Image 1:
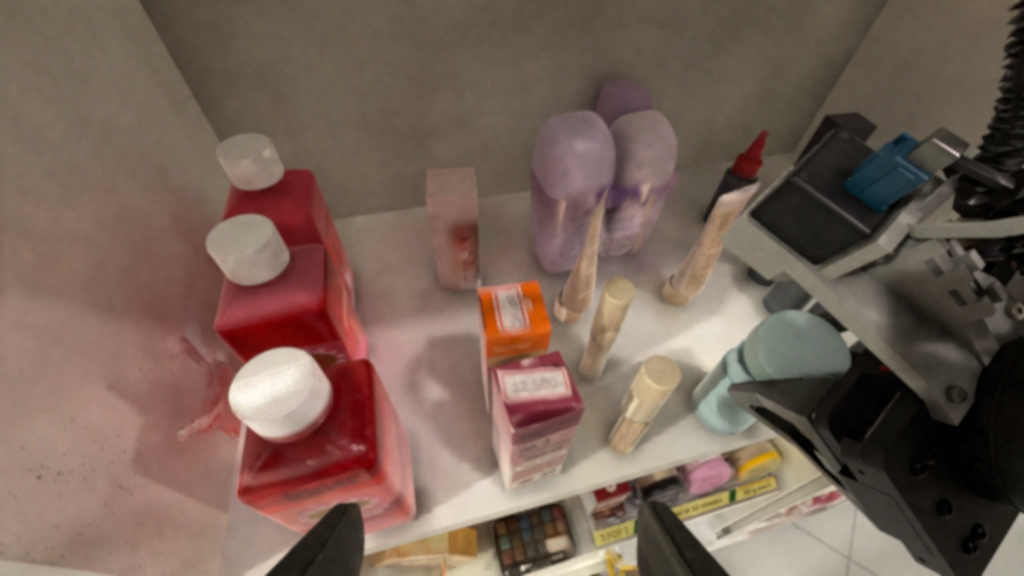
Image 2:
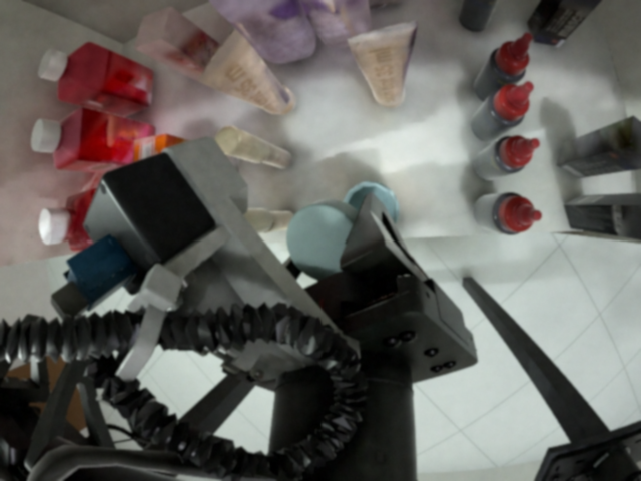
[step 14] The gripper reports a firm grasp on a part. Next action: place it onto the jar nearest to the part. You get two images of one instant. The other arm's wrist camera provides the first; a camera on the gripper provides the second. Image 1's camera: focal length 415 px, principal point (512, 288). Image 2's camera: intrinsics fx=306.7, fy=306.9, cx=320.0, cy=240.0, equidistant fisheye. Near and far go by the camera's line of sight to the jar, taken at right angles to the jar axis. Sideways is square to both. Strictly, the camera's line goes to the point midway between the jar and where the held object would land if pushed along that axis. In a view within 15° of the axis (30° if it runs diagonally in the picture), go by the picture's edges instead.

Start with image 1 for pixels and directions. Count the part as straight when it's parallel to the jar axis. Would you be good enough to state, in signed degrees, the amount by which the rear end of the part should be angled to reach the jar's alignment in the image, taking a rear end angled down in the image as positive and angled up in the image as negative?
-6°

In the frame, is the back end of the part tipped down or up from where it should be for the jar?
down

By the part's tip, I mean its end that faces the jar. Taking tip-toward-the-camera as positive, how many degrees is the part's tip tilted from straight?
-14 degrees

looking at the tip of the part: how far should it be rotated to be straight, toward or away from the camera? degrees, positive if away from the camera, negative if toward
-14°

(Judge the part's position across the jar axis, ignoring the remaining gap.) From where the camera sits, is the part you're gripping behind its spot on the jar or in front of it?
In front

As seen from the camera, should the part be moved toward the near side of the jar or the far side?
far

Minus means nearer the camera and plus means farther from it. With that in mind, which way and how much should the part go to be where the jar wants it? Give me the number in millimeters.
+20.8 mm

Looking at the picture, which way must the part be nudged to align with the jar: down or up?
Up

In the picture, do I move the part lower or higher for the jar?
Move it higher in the picture.
